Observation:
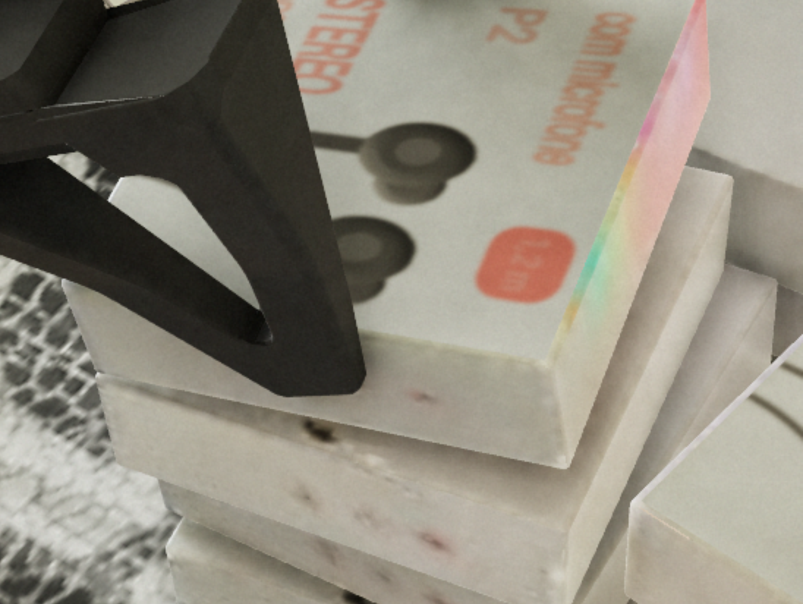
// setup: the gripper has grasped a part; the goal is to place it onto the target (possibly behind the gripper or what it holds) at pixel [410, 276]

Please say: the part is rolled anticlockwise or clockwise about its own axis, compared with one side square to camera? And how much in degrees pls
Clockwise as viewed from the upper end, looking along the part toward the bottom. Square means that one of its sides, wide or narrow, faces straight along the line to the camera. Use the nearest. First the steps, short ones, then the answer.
Across its bottom, its midline runs from [185, 209] to [645, 273]
Square to the camera, that would run from [168, 290] to [647, 185]
So it's rolled about 28° clockwise
Answer: 28° clockwise

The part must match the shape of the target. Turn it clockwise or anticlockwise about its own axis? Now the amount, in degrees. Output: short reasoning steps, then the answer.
Across its bottom, its midline runs from [185, 209] to [645, 273]
Matched to the target, that would run from [191, 200] to [640, 284]
So it's rolled about 3° anticlockwise
Answer: 3° clockwise

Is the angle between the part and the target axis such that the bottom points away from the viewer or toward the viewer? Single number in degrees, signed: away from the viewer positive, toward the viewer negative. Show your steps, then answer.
Bottom at [400, 239]
20 mm back along its center line: [380, 149]
If it were straight, that would be at [394, 149]
The difference has a component of 1.8 px away from the viewer
At about 4.7 px/mm, that's 1.8 / 4.7 = 0.4 mm
Its upper end leans asin(0.4 / 20) = 1° that way, so its bottom points toward the viewer
Answer: -1

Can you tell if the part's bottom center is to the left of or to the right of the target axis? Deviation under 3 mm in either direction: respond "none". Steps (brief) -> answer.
Bottom at [400, 239], target at [410, 276]
Gap along the axis ≈ 9.1 mm
Pushed straight on, it lands at [402, 277]
Its miss has a component of 7.7 px to the left
Scale that way ≈ 6.45 px/mm
Offset = 7.7 / 6.45 = 1.2 mm
Answer: none

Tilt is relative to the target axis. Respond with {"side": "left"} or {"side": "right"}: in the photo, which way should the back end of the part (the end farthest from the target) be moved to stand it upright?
{"side": "right"}

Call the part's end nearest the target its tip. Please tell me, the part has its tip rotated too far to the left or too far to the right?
Too far to the right.
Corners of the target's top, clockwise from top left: [287, 77], [732, 173], [565, 527], [94, 377]
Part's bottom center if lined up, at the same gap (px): [407, 238]
